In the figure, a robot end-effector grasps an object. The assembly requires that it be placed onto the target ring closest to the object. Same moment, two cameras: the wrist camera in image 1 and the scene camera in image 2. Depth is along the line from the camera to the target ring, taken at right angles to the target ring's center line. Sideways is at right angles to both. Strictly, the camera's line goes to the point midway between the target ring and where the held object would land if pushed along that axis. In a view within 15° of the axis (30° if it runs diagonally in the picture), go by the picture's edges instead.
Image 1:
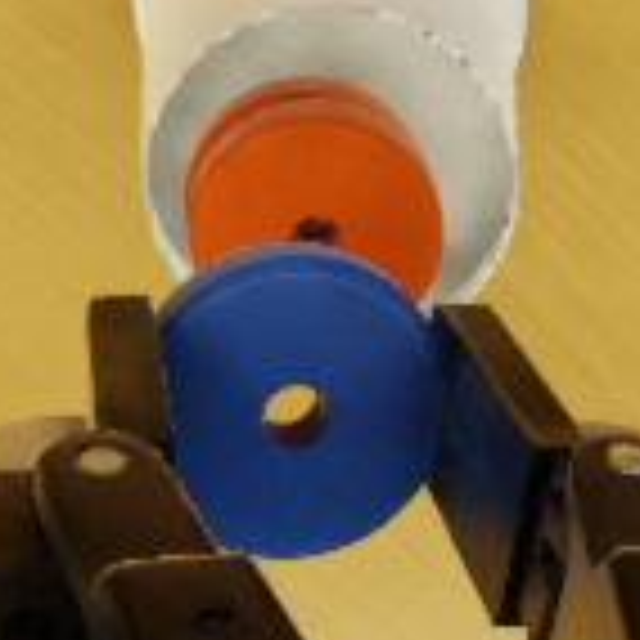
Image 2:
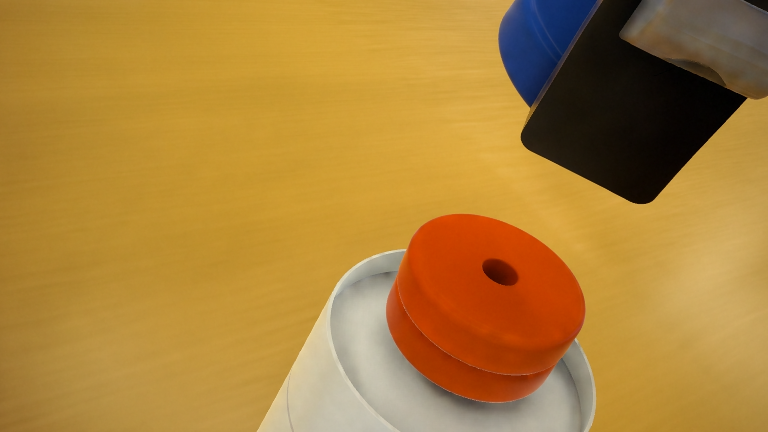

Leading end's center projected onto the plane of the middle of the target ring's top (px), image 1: (292, 247)
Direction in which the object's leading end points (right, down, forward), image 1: [0.01, -0.31, 0.95]
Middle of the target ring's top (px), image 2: (500, 271)
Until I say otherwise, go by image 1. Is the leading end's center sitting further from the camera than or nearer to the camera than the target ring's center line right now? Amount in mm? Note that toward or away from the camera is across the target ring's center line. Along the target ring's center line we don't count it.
Further, 1.1 mm
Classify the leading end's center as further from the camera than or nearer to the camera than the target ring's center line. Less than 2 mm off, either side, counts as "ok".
ok
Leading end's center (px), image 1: (282, 389)
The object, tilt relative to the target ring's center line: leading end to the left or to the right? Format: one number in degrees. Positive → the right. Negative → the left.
-11
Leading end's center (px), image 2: (589, 86)
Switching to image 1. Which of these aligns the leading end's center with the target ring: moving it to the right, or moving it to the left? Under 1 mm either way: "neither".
Right
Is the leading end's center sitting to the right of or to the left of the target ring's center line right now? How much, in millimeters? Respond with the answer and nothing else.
Left, 3.3 mm
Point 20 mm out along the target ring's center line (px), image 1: (313, 305)
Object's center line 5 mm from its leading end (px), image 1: (289, 403)
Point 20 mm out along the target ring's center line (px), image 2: (543, 192)
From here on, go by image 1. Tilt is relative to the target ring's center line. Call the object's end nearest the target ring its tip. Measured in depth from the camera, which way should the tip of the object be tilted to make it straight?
Toward the camera
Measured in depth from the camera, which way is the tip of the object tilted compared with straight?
Away from the camera
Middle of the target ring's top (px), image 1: (315, 241)
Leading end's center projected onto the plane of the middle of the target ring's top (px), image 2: (497, 259)
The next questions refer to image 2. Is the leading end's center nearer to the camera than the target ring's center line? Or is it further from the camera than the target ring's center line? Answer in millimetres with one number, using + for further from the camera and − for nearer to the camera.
3.0
